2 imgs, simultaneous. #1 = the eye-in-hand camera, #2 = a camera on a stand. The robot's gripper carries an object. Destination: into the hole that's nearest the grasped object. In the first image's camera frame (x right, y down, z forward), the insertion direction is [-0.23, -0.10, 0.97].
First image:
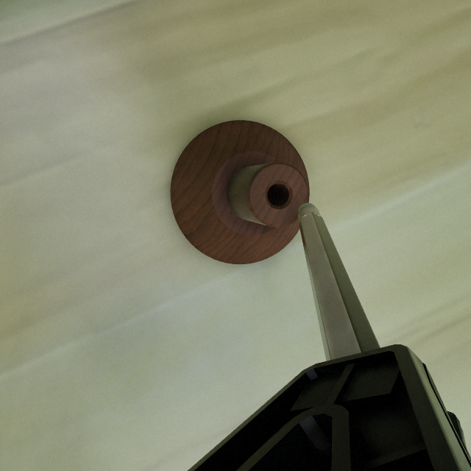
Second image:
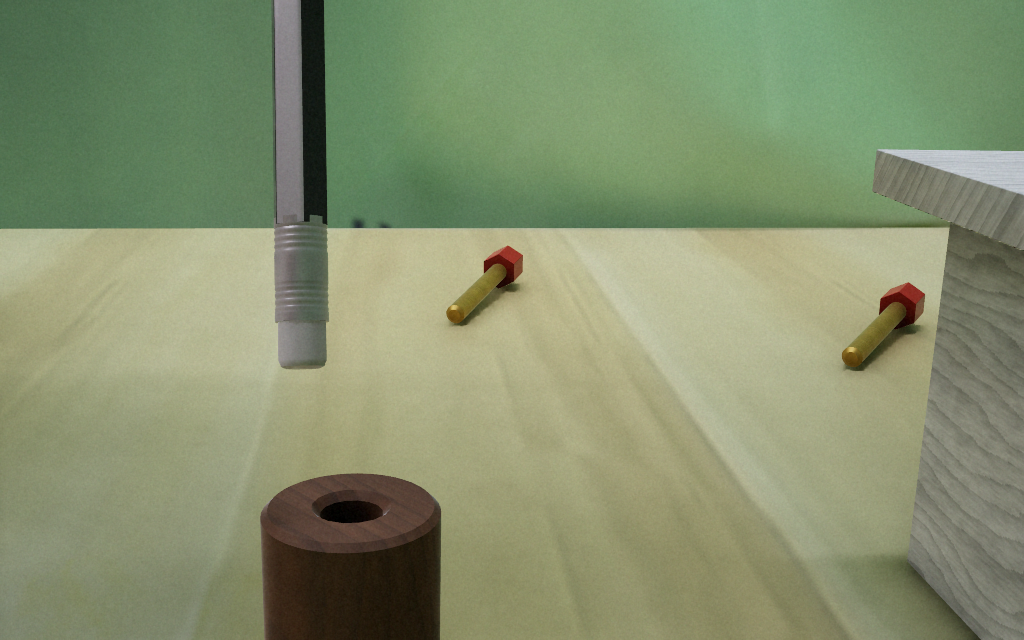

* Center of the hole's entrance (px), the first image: (279, 194)
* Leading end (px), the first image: (307, 211)
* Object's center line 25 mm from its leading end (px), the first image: (312, 227)
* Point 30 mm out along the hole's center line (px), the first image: (308, 196)
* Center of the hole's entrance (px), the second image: (351, 505)
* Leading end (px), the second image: (302, 368)
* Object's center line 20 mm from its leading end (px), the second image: (300, 226)
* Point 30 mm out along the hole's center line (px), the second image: (349, 305)
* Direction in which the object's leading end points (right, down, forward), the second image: [0.03, 1.00, -0.08]
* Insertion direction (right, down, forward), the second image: [-0.03, 0.96, 0.27]
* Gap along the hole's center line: 21 mm
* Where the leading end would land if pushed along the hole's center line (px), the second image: (306, 509)
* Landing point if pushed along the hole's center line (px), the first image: (287, 208)

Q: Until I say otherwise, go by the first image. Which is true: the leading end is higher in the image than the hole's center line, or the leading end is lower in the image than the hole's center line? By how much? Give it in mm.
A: 5 mm lower

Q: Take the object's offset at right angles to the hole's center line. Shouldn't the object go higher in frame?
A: Yes

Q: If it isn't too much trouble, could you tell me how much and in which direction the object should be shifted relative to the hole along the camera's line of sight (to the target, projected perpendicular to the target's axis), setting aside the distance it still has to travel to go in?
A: 4 mm toward the camera

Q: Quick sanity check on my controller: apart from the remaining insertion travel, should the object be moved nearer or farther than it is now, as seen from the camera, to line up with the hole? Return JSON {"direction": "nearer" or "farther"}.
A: {"direction": "nearer"}

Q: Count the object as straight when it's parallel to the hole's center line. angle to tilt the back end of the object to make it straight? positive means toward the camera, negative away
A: -17.8°

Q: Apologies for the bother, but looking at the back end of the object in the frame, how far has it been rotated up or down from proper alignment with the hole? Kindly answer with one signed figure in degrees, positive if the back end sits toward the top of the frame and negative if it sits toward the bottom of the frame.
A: -10.2°

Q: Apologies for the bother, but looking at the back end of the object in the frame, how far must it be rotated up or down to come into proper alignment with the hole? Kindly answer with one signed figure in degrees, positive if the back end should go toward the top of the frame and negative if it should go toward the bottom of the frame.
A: +10.2°

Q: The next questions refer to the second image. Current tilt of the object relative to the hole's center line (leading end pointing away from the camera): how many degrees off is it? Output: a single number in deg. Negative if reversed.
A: -20.4

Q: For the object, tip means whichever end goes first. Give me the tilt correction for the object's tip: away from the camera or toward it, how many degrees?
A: Away from the camera, 20.4°
